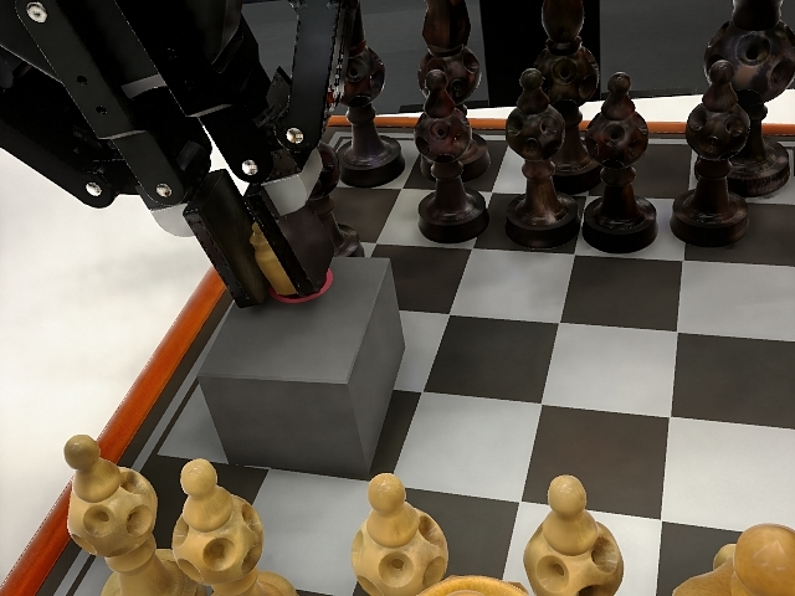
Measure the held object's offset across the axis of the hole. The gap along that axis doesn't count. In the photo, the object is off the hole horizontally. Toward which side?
The left side
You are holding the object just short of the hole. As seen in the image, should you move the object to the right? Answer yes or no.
Yes
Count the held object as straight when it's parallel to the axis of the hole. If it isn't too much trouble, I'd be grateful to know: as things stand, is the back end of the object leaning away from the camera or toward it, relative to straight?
Away
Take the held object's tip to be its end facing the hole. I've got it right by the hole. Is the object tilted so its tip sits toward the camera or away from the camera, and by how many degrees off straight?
Tip toward the camera, 6°
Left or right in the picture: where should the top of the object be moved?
Right
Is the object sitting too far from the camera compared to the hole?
No
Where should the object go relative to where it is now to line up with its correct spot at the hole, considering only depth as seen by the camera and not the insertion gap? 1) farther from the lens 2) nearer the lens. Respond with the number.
1
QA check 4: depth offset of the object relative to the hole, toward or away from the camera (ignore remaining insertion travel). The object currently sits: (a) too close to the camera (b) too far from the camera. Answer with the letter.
a
